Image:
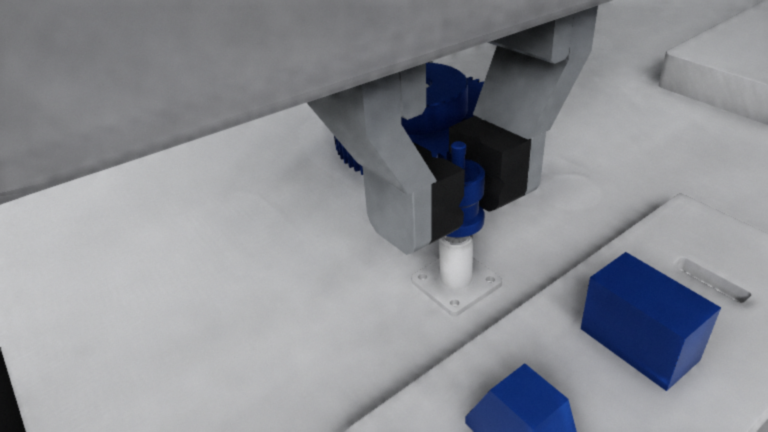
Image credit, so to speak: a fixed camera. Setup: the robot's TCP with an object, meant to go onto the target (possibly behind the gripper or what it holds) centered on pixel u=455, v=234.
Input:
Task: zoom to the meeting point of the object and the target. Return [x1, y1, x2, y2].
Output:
[360, 120, 540, 300]
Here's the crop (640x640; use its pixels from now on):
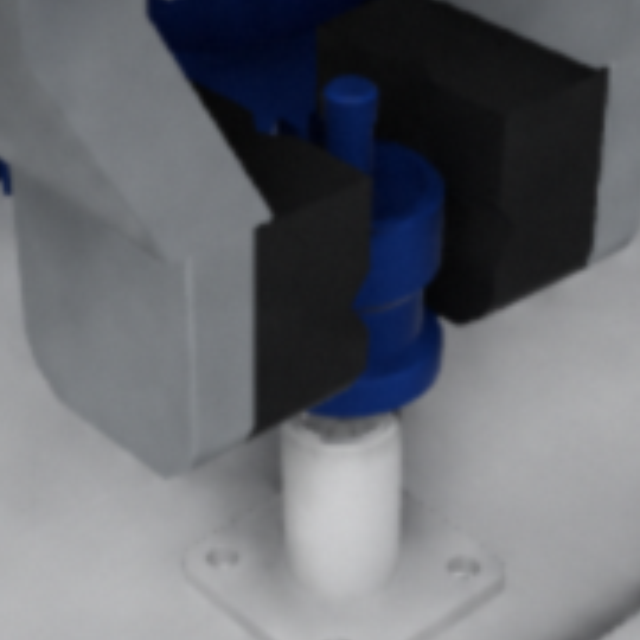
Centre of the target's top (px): (340, 408)
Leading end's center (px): (341, 362)
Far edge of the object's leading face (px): (341, 306)
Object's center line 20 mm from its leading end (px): (349, 109)
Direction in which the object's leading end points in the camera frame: [0.04, 0.81, 0.58]
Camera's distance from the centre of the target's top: 14.7 cm
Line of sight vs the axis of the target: 49°
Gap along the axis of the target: 2.1 mm
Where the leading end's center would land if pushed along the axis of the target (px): (341, 385)
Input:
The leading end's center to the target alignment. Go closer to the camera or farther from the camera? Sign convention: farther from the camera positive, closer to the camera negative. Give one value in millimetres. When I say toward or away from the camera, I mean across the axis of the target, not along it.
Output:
-2.5
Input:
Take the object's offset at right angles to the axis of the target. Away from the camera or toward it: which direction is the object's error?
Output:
Away from the camera.
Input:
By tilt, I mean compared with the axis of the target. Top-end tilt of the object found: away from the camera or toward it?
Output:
The top end is tilted 3° away from the camera.
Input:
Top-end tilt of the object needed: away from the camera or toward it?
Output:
The top end needs tilting 3° toward the camera.
